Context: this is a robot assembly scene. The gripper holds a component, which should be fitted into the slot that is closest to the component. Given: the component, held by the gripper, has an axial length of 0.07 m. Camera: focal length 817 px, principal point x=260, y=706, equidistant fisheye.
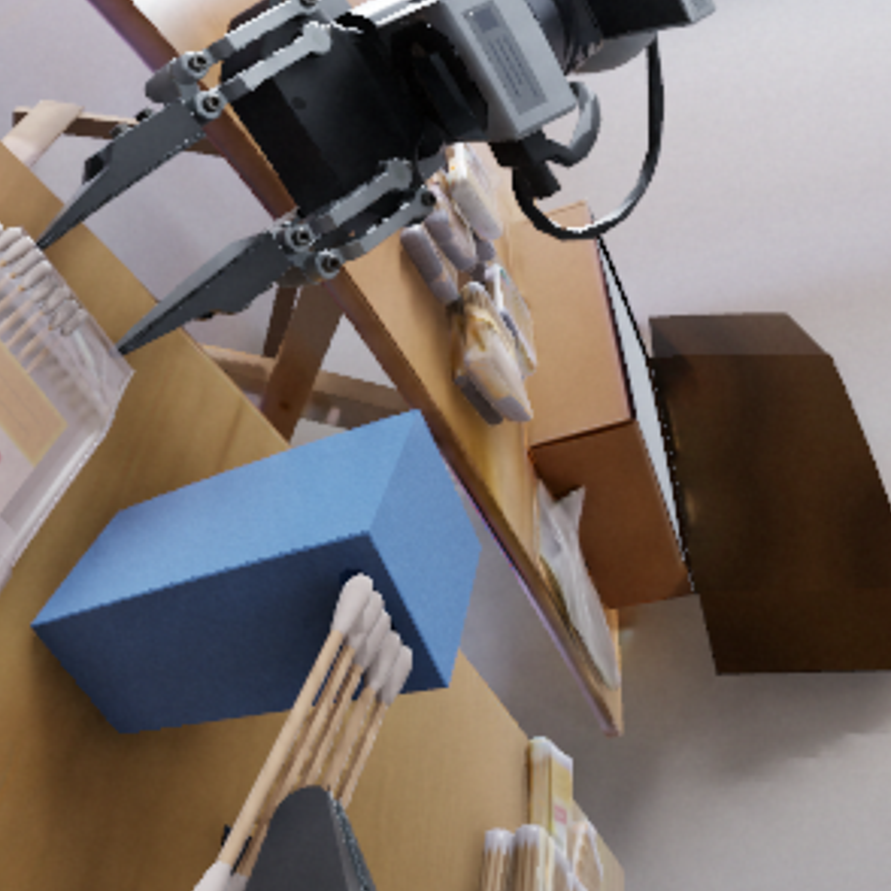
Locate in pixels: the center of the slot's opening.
x=372, y=617
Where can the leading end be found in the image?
x=384, y=614
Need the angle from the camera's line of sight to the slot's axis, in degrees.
43.0°
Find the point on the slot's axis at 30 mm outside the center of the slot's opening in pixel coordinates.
x=325, y=745
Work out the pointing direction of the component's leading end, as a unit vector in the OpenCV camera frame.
[0.39, -0.73, 0.57]
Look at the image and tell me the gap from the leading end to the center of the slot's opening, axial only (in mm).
2.1 mm
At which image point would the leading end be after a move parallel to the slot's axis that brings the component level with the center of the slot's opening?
x=387, y=606
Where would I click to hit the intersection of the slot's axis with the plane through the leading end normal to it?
x=369, y=625
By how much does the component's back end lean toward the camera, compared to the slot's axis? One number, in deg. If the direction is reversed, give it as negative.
-3.3
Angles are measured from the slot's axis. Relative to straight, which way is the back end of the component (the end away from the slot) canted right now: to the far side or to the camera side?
Far side
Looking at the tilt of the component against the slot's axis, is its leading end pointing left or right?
Right
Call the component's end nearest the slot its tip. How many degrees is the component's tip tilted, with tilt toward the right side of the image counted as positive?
3.3°
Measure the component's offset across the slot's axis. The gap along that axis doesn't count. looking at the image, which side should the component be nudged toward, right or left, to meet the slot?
left
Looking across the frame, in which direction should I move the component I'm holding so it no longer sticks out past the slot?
To the left.
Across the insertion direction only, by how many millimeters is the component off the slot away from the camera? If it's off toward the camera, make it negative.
-3.5 mm
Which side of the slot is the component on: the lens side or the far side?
the lens side
